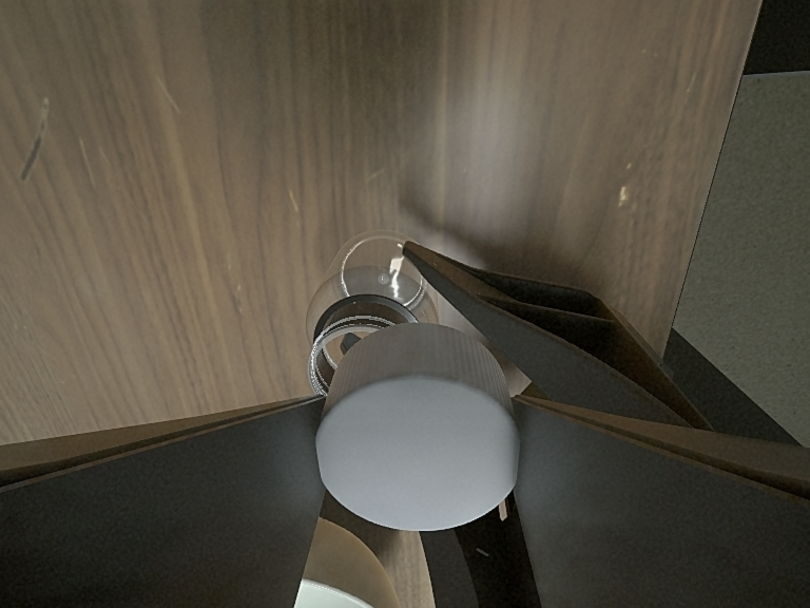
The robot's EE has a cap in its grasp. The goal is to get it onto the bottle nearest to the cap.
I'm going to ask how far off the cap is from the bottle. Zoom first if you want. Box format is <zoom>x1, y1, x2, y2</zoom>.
<zoom>260, 110, 620, 470</zoom>
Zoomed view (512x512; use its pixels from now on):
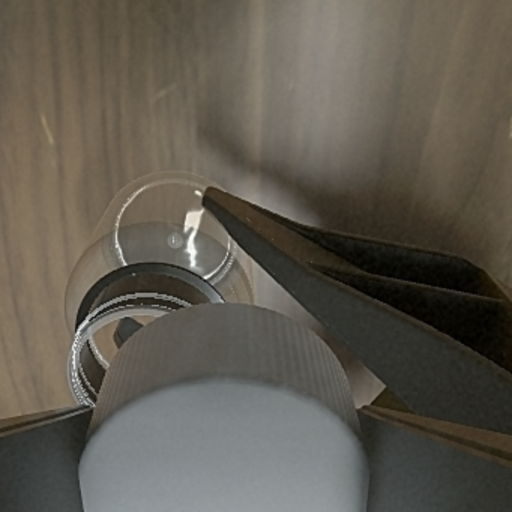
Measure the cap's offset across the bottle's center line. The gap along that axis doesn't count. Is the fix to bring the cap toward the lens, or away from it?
Away from the lens, 17 mm.
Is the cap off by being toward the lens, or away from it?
Toward the lens, 17 mm.
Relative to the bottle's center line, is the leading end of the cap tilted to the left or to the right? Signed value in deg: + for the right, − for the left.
0
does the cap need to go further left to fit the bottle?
yes
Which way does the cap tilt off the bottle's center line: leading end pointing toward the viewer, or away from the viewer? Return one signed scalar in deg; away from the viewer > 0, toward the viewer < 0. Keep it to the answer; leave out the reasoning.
0
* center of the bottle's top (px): (146, 379)
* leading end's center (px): (230, 412)
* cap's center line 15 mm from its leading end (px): (230, 486)
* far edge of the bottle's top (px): (141, 442)
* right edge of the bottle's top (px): (227, 387)
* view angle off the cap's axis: 38°
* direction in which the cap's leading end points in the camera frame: [0.03, -0.44, 0.90]
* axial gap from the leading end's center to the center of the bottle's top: 29 mm
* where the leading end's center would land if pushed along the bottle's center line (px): (229, 316)
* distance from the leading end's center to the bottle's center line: 22 mm
